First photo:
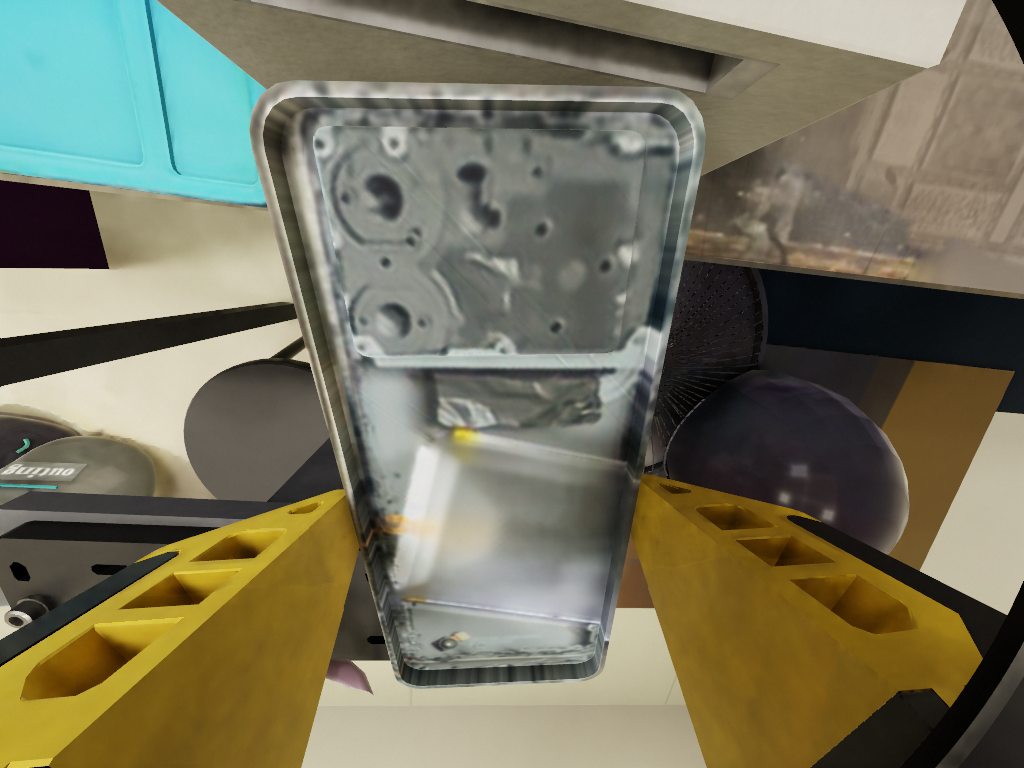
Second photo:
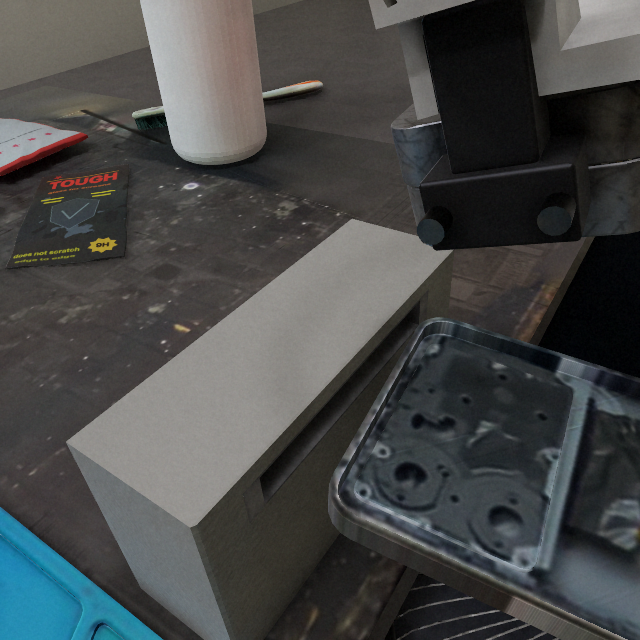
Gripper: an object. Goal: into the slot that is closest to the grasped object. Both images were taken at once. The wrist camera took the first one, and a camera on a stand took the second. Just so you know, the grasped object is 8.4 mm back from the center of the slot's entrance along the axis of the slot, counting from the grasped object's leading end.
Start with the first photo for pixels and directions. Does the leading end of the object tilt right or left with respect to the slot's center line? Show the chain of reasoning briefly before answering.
Leading end at [485, 91]
50 mm back along its center line: [492, 368]
If it were straight, that would be at [460, 374]
The difference has a component of 32.3 px right
At about 4.52 px/mm, that's 32.3 / 4.52 = 7.1 mm
Its tail end leans asin(7.1 / 50) = 8° that way, so its leading end points left
So: left

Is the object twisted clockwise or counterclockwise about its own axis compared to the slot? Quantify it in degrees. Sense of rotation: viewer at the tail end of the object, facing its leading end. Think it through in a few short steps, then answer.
Across its leading end, its midline runs from [276, 87] to [682, 95]
Matched to the slot, that would run from [277, 88] to [682, 95]
So it's rolled about 0°
So: 0 degrees

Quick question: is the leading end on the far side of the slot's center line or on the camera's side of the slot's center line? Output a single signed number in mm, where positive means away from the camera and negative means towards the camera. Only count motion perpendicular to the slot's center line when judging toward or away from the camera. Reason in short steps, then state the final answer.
The first photo: leading end at [485, 91], slot at [492, 29]
The second photo: leading end at [379, 399], slot at [353, 387]
Let g be the gap along the axis, d the offset away from the first photo's camera, and s the offset to the right in the first photo
s ≈ -0.2 mm
In the first photo it looks 7.3 mm out along the axis: 0.88 g + 0.47 d = 7.3
In the second photo it looks 0.0 mm across the axis (down is positive): 0.69 d - 0.72 s = 0.0
Solving: g = 8.4 mm, d = -0.2 mm
So: -0.2

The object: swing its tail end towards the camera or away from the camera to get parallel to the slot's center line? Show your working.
If it were straight, the object would be seen about 67° from end-on
It's seen about 73° from end-on
Its tail end leans 73 - 67 = 6° away from the camera, so its leading end points towards the camera
So: towards
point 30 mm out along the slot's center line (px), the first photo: [474, 231]
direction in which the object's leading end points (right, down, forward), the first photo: [0.00, -0.91, -0.41]
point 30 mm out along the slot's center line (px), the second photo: [454, 431]
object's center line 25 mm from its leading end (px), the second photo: [469, 433]
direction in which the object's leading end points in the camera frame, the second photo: [-0.89, -0.31, 0.33]
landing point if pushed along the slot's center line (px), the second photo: [353, 387]
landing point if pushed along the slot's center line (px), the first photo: [490, 28]

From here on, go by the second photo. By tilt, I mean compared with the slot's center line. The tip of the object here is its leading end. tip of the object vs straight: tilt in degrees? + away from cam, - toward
-9°

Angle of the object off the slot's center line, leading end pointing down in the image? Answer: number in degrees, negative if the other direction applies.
+2
